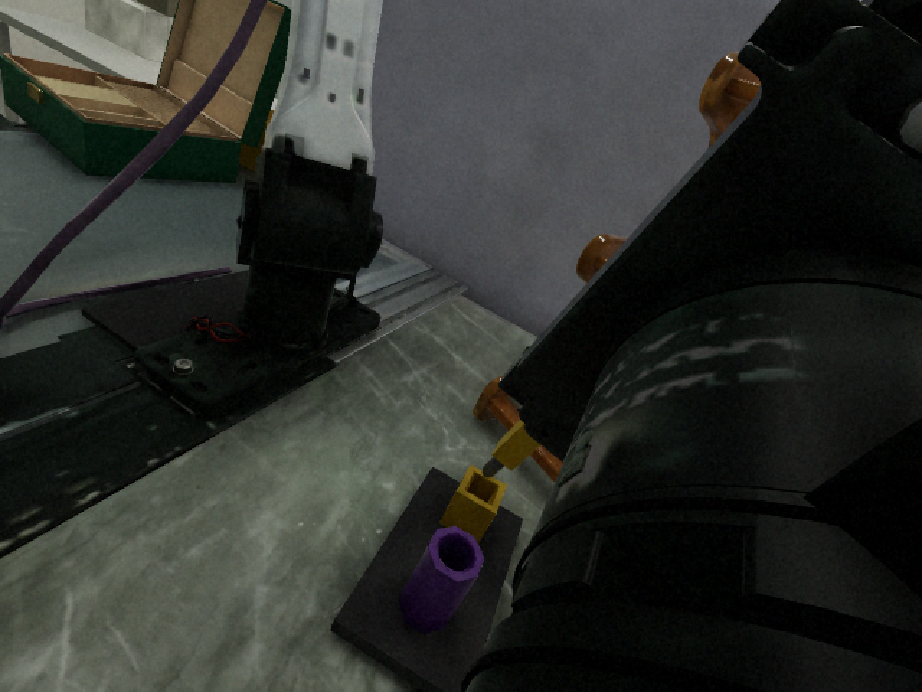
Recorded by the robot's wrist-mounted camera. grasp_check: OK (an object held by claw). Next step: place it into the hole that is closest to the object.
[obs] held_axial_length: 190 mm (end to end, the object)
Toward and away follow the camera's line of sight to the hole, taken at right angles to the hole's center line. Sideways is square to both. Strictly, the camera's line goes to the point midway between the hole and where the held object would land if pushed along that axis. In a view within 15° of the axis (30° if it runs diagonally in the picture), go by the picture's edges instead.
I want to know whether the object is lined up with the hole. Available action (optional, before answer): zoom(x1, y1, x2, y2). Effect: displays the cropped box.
zoom(410, 410, 560, 560)
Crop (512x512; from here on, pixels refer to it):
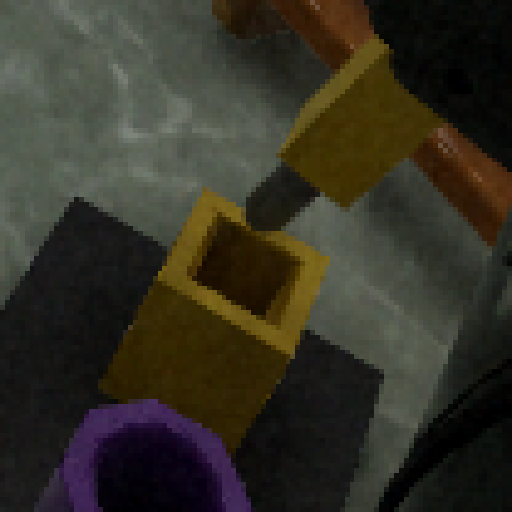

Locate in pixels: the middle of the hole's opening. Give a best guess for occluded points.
(246, 267)

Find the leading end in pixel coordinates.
(257, 218)

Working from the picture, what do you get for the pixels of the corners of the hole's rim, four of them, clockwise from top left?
(219, 213), (302, 261), (276, 325), (188, 274)

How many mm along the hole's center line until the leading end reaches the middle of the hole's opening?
10 mm

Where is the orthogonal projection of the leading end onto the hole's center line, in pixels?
(268, 230)

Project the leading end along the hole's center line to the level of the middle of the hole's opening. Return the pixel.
(236, 256)

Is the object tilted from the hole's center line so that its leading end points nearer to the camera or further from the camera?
Further

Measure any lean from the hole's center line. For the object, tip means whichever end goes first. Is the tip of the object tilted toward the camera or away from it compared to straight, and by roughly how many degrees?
Away from the camera, 8°

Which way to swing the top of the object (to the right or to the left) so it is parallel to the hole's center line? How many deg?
12° left

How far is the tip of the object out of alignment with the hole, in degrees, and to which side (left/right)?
12 degrees, left
